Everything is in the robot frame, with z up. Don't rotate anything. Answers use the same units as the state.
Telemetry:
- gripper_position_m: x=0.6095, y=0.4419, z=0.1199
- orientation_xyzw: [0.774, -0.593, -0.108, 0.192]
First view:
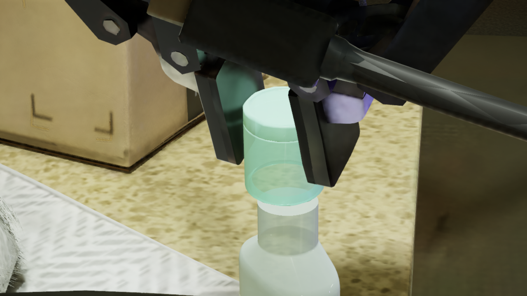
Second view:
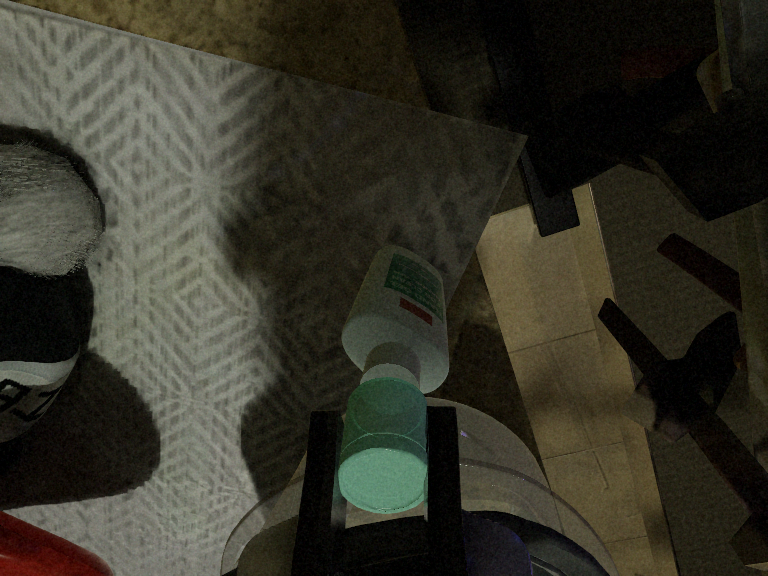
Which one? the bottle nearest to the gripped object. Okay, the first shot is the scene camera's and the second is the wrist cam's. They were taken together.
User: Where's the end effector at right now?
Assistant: x=0.6095, y=0.4419, z=0.1199
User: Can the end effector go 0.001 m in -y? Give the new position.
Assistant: x=0.6095, y=0.4409, z=0.1199
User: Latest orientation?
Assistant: [0.774, -0.593, -0.108, 0.192]
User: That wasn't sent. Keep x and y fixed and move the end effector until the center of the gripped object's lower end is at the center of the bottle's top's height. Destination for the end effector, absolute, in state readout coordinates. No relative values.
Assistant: x=0.6095, y=0.4419, z=0.1135
